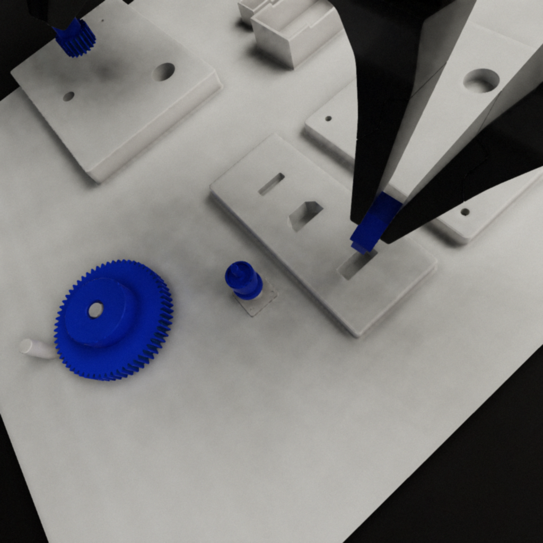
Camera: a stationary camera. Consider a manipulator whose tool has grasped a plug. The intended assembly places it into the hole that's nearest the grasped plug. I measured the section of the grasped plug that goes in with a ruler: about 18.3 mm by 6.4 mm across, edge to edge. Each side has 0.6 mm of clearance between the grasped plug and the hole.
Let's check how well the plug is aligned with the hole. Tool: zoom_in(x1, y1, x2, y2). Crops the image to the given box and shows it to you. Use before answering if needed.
zoom_in(320, 180, 450, 310)
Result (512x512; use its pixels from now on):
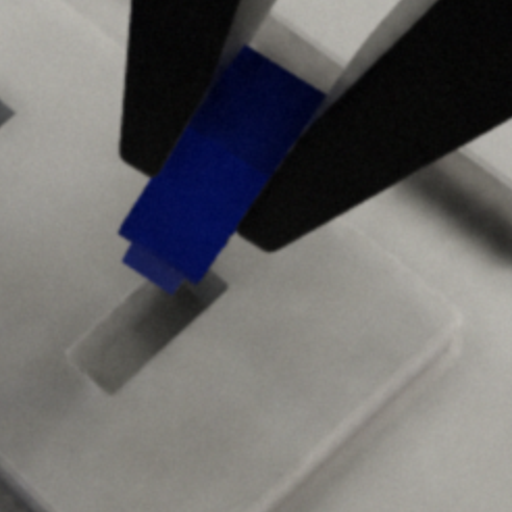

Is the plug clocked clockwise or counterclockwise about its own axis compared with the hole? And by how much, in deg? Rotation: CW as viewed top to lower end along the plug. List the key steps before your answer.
Across its lower end, its midline runs from x=169, y=195 to x=220, y=229
Matched to the hole, that would run from x=173, y=191 to x=216, y=233
So it's rolled about 12° counterclockwise
Answer: Counterclockwise, 12°

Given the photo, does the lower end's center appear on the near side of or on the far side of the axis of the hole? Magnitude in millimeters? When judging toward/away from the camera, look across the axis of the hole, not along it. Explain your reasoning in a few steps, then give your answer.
Lower end at x=194, y=212, hole at x=146, y=320
Gap along the axis ≈ 18.9 mm
Pushed straight in, it lands at x=192, y=287
Its miss has a component of 32.5 px to the far side
Scale that way ≈ 7.71 px/mm
Offset = 32.5 / 7.71 = 4.2 mm
Answer: Far side, 4.2 mm

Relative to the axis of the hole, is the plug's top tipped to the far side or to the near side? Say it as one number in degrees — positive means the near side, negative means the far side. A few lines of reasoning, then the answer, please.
Lower end at x=194, y=212
20 mm back along its center line: x=240, y=137
If it were straight, that would be at x=198, y=112
The difference has a component of 23.7 px to the near side
At about 9.26 px/mm, that's 23.7 / 9.26 = 2.6 mm
Its top leans asin(2.6 / 20) = 7° that way, so its lower end points to the far side
Answer: 7

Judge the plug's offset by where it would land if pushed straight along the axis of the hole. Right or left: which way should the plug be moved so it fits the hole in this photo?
left

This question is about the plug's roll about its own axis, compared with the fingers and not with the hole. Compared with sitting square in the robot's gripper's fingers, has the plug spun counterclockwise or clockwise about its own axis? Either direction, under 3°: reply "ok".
ok

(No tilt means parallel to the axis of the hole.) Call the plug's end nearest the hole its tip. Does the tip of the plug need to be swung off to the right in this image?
Yes.

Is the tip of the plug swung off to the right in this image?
No.
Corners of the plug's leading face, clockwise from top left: x=216, y=131, x=267, y=163, x=172, y=295, x=121, y=261
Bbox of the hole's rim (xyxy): [63, 246, 230, 396]
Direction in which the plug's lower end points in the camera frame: [0.05, 0.25, 0.97]
